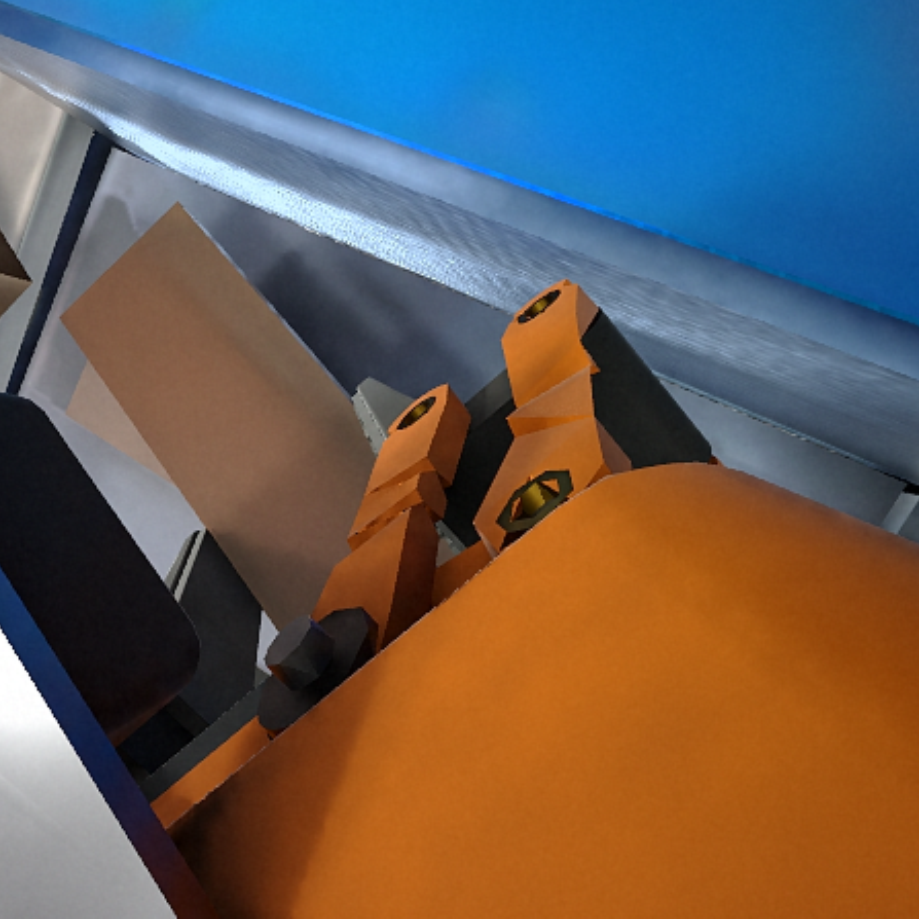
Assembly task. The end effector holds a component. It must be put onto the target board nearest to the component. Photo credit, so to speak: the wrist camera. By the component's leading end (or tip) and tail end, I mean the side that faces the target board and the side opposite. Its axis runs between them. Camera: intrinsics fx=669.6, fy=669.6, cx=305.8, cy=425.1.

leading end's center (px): (334, 517)
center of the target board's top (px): (314, 486)
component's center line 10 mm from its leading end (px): (322, 515)
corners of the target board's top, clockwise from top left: (116, 287), (670, 587), (572, 746), (63, 415)
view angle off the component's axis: 16 degrees
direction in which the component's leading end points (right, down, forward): [0.31, 0.17, 0.93]
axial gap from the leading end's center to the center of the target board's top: 18.7 mm
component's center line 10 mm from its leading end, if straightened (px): (320, 522)
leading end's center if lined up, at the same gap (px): (287, 492)
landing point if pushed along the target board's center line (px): (357, 508)

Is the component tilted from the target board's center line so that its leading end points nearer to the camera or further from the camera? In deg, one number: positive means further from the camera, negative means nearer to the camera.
6

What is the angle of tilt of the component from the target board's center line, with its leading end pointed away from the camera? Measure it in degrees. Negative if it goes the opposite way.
6

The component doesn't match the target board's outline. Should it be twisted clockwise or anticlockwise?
anticlockwise

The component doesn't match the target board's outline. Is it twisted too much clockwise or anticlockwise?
clockwise

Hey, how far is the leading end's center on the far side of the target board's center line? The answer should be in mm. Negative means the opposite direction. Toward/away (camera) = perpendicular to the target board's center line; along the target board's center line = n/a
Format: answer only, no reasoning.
-10.2

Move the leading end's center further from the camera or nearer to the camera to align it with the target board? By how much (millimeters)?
further, 10.2 mm
